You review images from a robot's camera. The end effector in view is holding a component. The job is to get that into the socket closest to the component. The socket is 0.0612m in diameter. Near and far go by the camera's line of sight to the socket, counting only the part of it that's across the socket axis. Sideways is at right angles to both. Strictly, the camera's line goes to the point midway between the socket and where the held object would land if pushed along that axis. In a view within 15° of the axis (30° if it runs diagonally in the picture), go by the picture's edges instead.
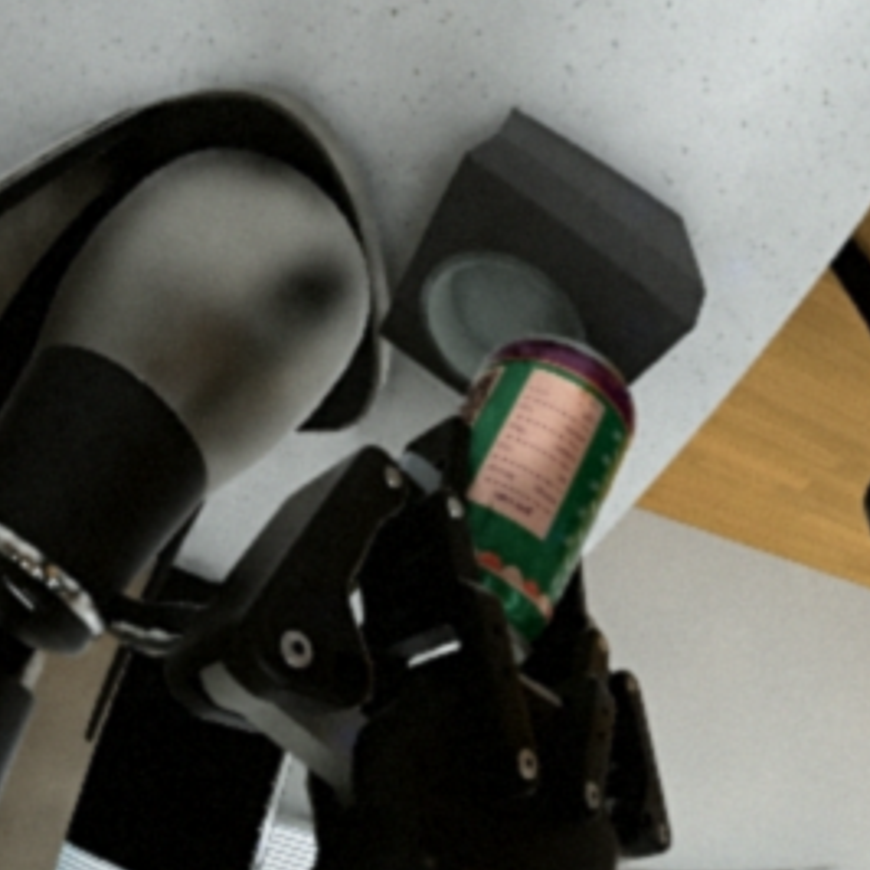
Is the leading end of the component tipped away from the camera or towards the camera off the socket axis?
Towards

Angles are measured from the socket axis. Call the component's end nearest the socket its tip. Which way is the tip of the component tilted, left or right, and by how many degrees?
Left, 3 degrees

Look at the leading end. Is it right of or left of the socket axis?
Right

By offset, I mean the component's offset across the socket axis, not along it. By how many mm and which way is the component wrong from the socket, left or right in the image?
31 mm right
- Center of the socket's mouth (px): [499, 333]
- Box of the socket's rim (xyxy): [428, 260, 577, 398]
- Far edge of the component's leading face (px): [536, 421]
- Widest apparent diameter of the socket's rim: 164 px
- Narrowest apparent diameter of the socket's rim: 120 px
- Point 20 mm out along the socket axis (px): [475, 364]
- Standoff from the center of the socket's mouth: 0.010 m
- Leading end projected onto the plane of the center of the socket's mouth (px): [573, 372]
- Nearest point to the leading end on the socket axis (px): [487, 348]
